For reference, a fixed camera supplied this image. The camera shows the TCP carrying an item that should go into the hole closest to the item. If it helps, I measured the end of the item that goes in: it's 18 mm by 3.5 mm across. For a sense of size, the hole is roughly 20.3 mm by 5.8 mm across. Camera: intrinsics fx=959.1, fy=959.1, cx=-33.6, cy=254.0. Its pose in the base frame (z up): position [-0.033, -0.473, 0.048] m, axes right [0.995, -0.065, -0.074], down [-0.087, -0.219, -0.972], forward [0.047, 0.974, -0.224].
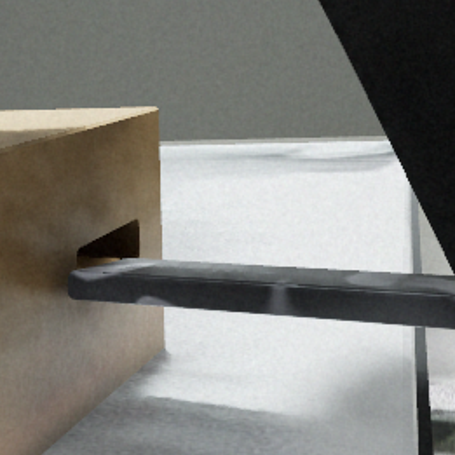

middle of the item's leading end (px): (98, 277)
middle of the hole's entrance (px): (110, 254)
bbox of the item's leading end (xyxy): [67, 257, 125, 300]
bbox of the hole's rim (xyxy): [76, 217, 140, 296]
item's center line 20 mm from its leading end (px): (263, 288)
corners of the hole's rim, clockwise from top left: (76, 249), (138, 217), (140, 258), (78, 296)
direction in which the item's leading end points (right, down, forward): [-0.86, -0.05, 0.51]
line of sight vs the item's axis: 67 degrees
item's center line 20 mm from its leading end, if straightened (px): (262, 289)
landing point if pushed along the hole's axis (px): (91, 276)
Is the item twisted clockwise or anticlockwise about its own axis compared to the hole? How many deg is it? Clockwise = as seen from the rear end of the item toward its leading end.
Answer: 8 degrees clockwise
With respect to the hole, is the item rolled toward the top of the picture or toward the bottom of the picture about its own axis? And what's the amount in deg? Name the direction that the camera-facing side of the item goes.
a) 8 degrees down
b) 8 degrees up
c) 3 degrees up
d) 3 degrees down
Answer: b
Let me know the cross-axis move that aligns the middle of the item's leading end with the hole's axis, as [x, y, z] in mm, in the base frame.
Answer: [3.4, 4.9, 1.4]
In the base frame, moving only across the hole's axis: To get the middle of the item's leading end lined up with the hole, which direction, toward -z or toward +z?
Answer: +z
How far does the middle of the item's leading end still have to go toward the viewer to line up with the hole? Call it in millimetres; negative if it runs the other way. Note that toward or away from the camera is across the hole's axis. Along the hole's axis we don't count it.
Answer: -5.4
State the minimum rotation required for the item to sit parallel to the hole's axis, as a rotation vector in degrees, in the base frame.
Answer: [0, 0, -1]
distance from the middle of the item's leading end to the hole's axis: 6.1 mm
